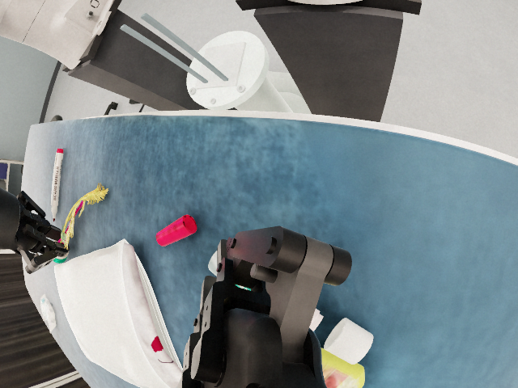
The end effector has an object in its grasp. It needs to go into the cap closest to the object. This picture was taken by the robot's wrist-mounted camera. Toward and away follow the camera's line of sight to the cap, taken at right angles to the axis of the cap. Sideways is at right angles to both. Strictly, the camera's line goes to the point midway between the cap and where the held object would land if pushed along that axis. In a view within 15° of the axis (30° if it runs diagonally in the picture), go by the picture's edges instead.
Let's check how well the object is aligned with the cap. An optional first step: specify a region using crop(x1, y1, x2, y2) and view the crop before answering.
crop(280, 288, 380, 388)
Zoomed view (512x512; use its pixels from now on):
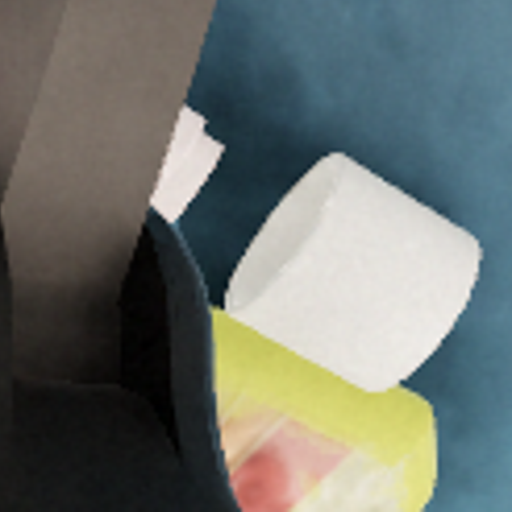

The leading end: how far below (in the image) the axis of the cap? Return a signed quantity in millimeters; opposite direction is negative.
4.0

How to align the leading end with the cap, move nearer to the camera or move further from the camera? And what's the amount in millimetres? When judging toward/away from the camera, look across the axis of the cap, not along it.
Can't tell exactly from this view: somewhere between 5.0 mm nearer and 6.0 mm further. A closer look or another angle would help.

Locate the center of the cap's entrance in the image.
(282, 232)

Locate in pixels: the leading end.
(180, 204)

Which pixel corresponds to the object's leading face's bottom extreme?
(136, 262)

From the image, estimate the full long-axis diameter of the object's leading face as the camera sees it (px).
145

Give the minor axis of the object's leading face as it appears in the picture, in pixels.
11

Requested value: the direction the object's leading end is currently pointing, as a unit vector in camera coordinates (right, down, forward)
[0.77, 0.47, -0.43]

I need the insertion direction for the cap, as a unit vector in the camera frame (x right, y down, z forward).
[0.79, 0.50, -0.35]

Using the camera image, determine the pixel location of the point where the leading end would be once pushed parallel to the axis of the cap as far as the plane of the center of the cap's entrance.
(270, 260)

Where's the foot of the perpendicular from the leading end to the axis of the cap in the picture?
(194, 178)

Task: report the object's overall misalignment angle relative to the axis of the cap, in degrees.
4.8

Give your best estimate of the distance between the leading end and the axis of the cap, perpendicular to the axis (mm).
5.3
